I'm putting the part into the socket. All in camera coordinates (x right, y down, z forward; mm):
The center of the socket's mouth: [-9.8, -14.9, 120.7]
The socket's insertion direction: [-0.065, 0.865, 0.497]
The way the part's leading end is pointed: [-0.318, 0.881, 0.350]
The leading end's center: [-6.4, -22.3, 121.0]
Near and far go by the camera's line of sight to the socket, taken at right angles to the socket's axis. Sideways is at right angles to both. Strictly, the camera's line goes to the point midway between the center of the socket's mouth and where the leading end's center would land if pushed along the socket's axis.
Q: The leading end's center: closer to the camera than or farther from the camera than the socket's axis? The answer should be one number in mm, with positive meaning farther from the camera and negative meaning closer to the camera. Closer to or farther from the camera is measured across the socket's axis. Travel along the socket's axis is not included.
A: 3.8
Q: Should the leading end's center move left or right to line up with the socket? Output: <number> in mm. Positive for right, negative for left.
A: -3.2
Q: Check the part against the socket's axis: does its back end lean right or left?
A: right
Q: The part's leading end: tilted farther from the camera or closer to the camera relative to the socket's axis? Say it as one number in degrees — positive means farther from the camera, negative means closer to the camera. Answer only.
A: -7
